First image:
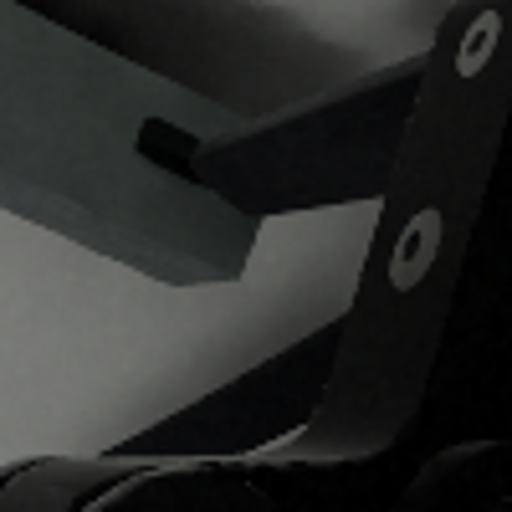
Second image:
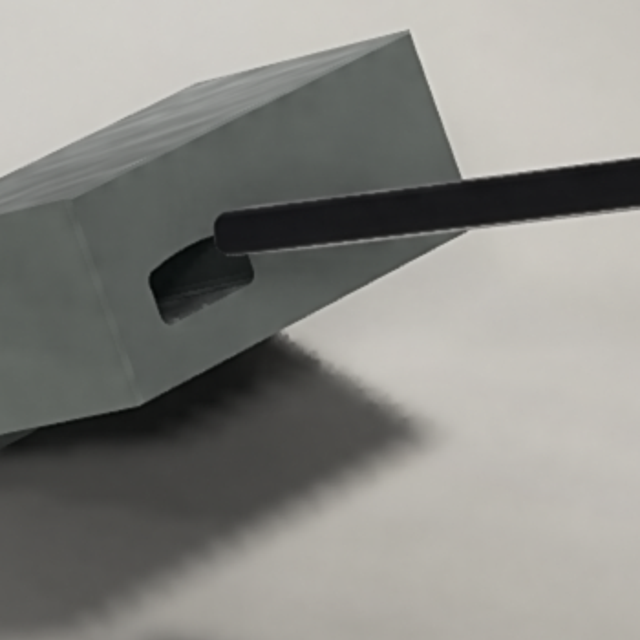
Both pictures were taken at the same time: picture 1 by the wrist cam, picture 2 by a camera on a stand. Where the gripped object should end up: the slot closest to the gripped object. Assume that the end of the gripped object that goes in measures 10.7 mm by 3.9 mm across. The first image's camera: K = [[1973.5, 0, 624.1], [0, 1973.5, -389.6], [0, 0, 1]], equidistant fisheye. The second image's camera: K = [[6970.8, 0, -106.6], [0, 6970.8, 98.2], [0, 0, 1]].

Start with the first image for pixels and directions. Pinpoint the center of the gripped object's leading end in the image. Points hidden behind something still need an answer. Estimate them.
(222, 183)

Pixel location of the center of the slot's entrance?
(186, 156)

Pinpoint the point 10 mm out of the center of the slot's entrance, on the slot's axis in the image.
(214, 147)

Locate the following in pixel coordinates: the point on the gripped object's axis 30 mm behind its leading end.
(347, 149)

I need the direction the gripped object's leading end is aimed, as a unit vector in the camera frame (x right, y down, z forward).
[-0.57, 0.35, 0.75]

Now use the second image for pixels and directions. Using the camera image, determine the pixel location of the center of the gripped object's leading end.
(249, 230)

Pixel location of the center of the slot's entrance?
(200, 274)

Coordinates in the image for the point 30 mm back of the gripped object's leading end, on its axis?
(520, 194)

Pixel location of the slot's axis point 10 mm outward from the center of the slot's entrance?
(289, 254)

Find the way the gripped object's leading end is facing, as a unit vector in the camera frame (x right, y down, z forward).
[-0.65, 0.10, 0.76]

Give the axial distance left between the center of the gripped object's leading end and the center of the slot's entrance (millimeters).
9.2 mm

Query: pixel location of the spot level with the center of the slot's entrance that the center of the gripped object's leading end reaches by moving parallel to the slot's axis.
(168, 249)

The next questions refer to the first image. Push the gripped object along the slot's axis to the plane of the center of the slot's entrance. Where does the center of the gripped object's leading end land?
(196, 189)

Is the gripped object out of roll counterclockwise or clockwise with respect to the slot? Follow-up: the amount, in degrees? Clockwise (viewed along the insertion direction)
Clockwise, 15 degrees

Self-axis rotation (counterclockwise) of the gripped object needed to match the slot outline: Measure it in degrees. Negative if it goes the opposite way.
15

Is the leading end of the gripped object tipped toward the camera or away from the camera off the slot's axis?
Toward

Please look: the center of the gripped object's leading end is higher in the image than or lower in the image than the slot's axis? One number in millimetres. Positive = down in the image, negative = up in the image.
3.9

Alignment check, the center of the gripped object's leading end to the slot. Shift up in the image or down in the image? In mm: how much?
Up, 3.9 mm

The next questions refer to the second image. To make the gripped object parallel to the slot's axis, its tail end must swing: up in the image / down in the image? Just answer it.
Up

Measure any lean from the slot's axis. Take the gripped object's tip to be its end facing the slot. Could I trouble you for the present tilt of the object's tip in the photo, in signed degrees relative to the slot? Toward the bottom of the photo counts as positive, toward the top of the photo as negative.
-4°
